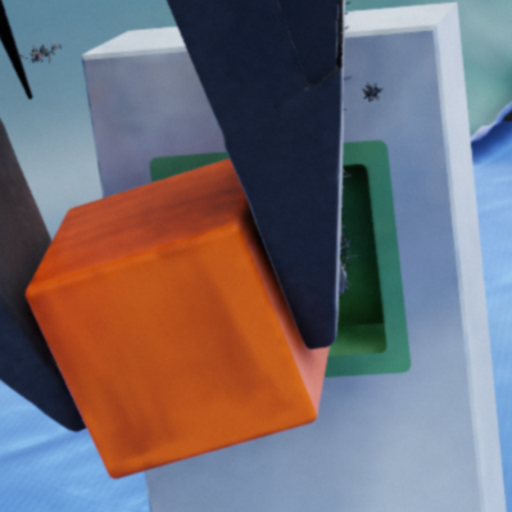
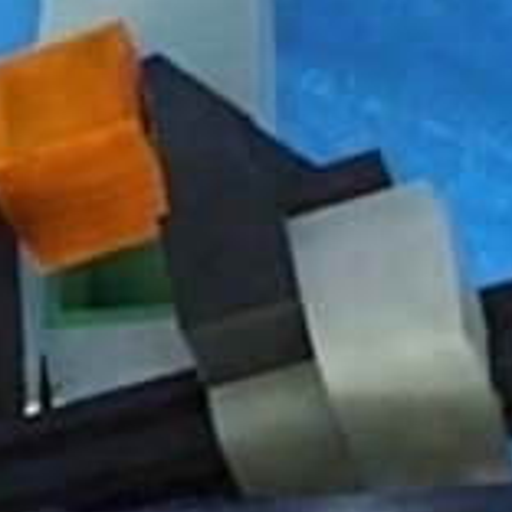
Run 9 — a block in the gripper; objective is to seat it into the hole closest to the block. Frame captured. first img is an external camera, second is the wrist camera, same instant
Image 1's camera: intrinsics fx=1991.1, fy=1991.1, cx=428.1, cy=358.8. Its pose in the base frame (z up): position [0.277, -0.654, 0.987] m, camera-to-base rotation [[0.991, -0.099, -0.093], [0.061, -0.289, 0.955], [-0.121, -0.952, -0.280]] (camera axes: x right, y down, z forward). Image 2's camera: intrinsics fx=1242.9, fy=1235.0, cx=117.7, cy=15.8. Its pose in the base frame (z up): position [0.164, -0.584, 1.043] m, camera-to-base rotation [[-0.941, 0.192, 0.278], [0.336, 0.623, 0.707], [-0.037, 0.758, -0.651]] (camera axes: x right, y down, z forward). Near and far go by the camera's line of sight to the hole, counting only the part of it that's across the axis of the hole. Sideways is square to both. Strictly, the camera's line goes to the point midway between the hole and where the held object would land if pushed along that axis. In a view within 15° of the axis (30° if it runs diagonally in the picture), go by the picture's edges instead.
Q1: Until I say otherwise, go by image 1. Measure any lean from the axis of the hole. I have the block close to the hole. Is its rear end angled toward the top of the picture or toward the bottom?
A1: Bottom
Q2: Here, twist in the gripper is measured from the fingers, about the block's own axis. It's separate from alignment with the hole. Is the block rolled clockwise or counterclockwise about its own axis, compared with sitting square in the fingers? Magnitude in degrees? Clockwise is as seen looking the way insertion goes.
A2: 1° counterclockwise
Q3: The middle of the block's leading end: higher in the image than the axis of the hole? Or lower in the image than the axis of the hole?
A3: higher
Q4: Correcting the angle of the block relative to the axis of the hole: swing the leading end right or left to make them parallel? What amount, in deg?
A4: 5° right
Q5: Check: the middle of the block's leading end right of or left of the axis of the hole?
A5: left
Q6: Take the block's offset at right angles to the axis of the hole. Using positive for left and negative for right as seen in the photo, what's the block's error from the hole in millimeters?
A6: +4 mm
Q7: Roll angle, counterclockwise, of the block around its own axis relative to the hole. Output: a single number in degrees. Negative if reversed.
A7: 12
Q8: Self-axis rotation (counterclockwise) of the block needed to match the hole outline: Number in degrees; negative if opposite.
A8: -12
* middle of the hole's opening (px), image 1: [281, 265]
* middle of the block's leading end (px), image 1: [201, 269]
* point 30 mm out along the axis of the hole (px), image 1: [231, 328]
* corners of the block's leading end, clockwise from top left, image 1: [65, 207], [262, 145], [335, 329], [144, 385]
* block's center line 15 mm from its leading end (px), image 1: [184, 321]
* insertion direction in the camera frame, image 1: [0.13, -0.29, 0.95]
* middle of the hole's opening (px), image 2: [132, 243]
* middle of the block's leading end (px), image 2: [108, 195]
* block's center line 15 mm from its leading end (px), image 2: [76, 133]
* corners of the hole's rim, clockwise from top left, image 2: [70, 190], [203, 176], [201, 301], [58, 313]
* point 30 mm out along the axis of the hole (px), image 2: [85, 153]
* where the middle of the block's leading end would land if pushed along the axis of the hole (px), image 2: [149, 274]
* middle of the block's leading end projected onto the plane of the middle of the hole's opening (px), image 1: [249, 218]
